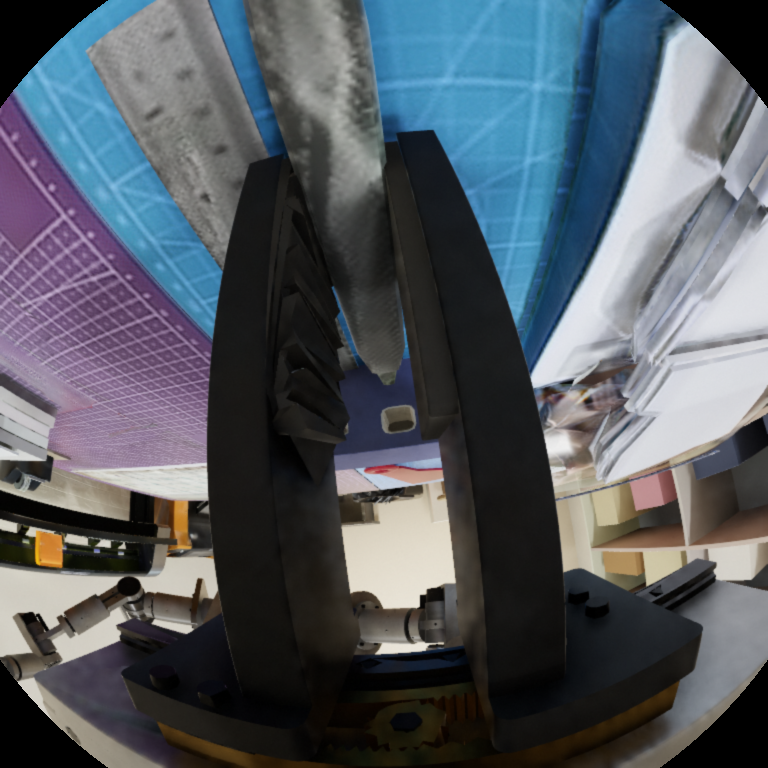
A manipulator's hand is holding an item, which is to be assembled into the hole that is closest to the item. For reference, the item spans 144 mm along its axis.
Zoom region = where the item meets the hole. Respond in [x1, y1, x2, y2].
[300, 310, 450, 460]
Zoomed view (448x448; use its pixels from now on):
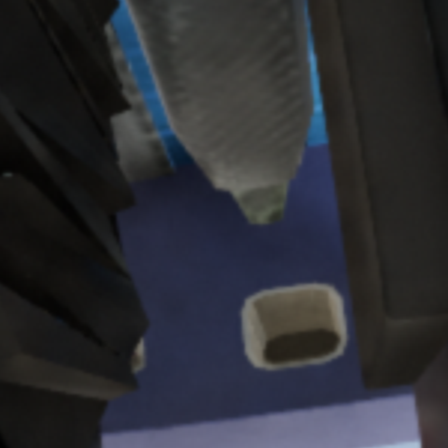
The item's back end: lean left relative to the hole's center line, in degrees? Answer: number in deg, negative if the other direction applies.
-1
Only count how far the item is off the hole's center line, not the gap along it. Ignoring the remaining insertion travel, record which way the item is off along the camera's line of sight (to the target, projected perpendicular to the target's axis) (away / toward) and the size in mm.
Away, 8.3 mm
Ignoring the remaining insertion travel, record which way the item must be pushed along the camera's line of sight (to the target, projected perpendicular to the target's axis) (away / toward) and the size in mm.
Toward, 8.3 mm
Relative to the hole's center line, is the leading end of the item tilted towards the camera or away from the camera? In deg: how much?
1 deg away
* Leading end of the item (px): (266, 220)
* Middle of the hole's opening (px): (293, 325)
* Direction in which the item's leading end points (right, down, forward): [0.11, 0.41, 0.91]
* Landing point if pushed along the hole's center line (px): (280, 271)
